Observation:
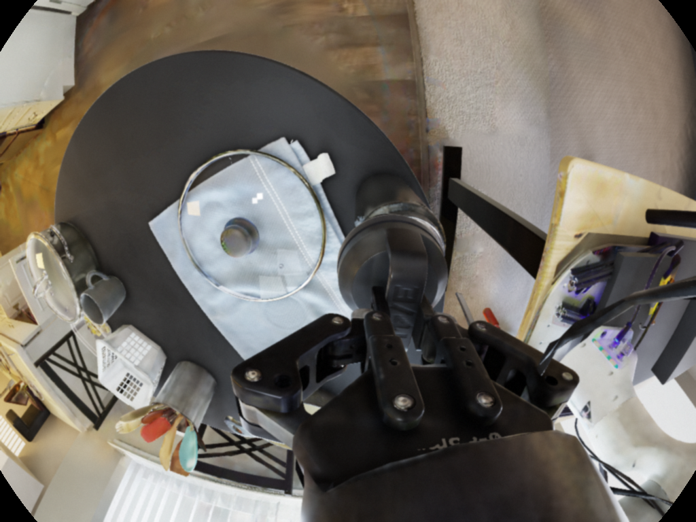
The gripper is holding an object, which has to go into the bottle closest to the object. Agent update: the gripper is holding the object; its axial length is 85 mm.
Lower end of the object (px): (388, 252)
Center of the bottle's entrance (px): (403, 256)
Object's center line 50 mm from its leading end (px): (394, 285)
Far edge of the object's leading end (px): (397, 286)
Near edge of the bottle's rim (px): (393, 218)
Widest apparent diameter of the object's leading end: 82 px
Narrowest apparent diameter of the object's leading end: 74 px
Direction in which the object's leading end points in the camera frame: [0.05, -0.45, 0.89]
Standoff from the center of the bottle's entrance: 7.4 mm
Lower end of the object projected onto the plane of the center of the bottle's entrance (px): (387, 249)
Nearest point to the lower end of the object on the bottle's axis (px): (404, 260)

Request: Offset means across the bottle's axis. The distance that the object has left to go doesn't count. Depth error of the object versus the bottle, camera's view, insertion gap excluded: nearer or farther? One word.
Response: nearer

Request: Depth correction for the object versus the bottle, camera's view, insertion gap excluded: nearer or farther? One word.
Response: farther
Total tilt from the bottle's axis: 1 deg
